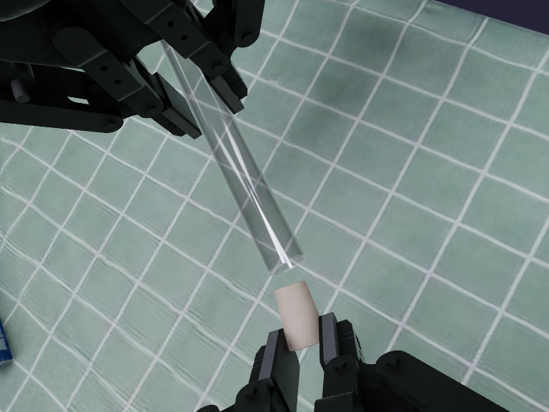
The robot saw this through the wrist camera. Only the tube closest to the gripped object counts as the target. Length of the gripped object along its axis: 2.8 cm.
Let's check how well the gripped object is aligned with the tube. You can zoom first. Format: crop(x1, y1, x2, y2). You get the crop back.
crop(220, 240, 360, 380)
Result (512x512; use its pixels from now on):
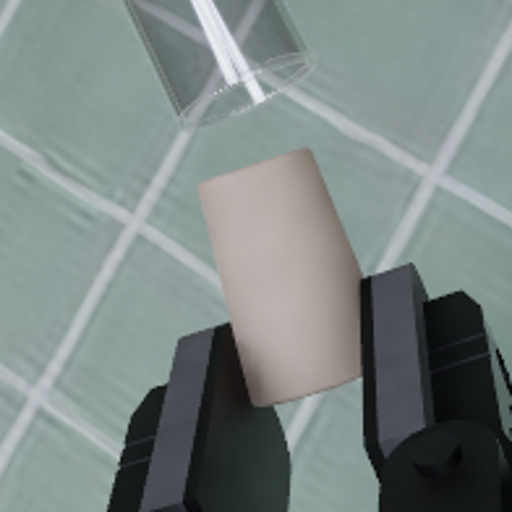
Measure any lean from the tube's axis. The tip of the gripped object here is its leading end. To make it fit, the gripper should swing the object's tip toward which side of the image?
Left
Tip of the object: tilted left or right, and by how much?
Right by 7.9°
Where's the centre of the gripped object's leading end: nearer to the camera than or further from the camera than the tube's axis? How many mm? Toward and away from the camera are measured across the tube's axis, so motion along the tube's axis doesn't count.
further, 4 mm
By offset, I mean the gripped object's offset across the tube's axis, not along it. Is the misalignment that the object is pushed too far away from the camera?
Yes
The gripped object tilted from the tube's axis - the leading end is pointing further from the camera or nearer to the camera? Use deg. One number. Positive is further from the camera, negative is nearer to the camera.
-7.3
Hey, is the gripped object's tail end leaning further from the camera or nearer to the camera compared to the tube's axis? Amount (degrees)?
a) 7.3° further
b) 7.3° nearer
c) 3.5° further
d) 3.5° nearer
a
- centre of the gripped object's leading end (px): (253,165)
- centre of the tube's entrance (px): (249,97)
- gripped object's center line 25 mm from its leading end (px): (317,359)
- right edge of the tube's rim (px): (310,66)
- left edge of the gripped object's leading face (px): (195,184)
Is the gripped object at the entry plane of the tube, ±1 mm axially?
no
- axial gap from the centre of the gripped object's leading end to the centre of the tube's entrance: 7 mm
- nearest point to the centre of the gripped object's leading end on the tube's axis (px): (274,148)
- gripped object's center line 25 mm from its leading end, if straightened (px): (343,350)
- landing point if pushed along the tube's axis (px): (228,114)
